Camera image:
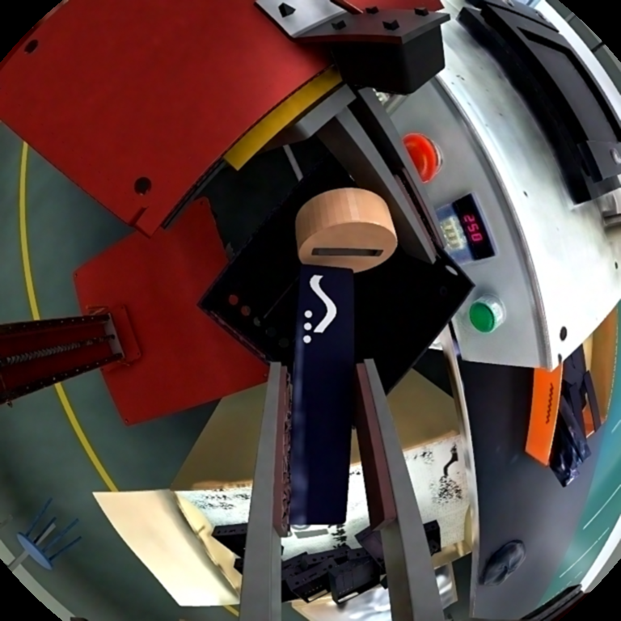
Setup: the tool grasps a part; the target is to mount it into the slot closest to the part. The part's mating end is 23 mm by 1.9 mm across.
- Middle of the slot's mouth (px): (348, 252)
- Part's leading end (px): (326, 266)
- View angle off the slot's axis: 60°
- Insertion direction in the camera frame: [-0.09, -0.94, 0.33]
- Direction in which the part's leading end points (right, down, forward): [0.04, -0.95, 0.31]
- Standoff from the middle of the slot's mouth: 5.0 mm
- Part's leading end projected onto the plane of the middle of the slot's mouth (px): (325, 256)
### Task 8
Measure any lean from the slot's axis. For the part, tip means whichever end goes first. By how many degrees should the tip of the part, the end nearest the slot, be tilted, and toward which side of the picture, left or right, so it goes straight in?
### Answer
7° to the left
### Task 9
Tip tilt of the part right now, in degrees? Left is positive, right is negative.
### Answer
-7°
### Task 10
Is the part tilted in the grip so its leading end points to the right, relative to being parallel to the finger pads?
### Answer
Yes
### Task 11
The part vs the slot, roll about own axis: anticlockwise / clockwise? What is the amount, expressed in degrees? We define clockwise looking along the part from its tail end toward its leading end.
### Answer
Anticlockwise, 2°
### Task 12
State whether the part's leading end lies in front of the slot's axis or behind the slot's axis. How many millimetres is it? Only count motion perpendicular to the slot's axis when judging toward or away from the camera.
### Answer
Behind, 1.1 mm
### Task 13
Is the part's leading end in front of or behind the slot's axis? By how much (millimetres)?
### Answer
Behind, 1.1 mm
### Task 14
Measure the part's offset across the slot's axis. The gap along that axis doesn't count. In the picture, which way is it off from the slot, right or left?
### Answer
left
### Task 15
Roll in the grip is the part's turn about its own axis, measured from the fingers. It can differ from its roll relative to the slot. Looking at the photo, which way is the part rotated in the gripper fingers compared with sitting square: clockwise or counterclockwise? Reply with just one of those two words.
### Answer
clockwise
